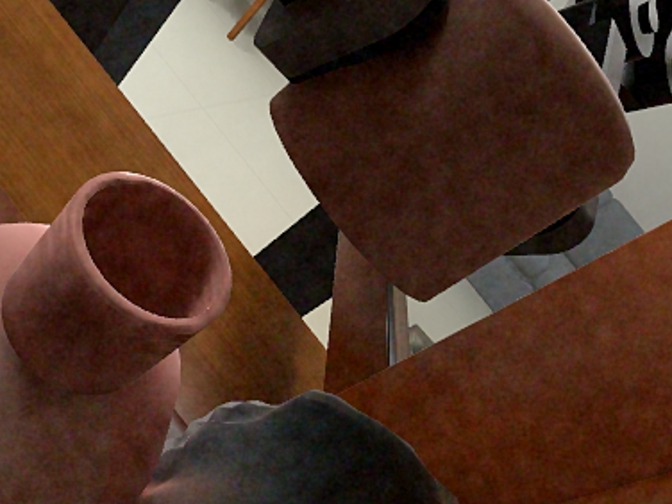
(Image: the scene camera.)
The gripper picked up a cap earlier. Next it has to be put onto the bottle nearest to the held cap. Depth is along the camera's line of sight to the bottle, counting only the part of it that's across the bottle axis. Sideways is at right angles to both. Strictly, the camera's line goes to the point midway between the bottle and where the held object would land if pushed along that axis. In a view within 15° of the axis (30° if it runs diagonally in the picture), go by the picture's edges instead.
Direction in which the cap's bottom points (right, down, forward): [-0.73, 0.57, 0.37]
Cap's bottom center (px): (354, 195)
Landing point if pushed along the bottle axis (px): (220, 300)
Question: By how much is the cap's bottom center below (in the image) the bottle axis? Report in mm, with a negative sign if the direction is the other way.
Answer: +13.1
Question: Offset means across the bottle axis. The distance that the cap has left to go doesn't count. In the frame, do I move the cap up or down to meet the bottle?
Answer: up
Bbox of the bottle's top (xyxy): [69, 171, 231, 331]
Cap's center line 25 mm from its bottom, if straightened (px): (524, 62)
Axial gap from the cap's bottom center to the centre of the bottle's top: 29.8 mm
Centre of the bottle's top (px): (158, 246)
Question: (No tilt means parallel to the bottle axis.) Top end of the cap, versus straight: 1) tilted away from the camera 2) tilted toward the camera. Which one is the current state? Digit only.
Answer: 1
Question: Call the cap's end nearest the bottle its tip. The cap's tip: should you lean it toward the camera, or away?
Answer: away
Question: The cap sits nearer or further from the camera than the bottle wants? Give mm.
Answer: Further, 2.6 mm.
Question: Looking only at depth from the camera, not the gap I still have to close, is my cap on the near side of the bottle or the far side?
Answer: It's on the far side.
